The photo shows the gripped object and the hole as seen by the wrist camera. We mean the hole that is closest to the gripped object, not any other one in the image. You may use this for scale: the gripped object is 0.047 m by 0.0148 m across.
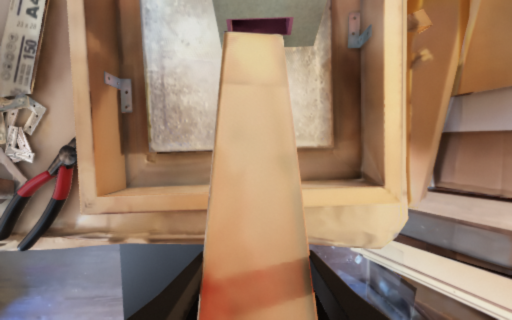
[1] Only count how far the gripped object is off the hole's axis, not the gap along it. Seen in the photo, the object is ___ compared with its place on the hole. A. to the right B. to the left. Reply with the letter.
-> B
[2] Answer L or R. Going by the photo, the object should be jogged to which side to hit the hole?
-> R
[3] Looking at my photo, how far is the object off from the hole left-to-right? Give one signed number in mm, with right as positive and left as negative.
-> -6 mm
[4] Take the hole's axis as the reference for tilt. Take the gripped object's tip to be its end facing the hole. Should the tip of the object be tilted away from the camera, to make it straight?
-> No
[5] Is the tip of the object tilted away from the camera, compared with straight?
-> Yes
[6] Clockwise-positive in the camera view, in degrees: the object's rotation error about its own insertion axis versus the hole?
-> 5°
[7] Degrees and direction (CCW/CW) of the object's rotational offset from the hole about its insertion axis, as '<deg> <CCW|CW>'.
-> 5 CW
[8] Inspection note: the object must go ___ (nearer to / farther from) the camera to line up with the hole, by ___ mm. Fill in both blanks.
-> Nearer to, 1 mm
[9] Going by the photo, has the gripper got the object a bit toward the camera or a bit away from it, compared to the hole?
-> A bit away from the camera, 1 mm.
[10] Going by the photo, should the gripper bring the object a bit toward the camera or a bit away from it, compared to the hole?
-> A bit toward the camera, 1 mm.
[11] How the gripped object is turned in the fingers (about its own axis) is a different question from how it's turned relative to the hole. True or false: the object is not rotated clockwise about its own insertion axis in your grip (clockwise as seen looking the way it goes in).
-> False
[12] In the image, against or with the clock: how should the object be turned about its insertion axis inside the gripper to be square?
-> against the clock
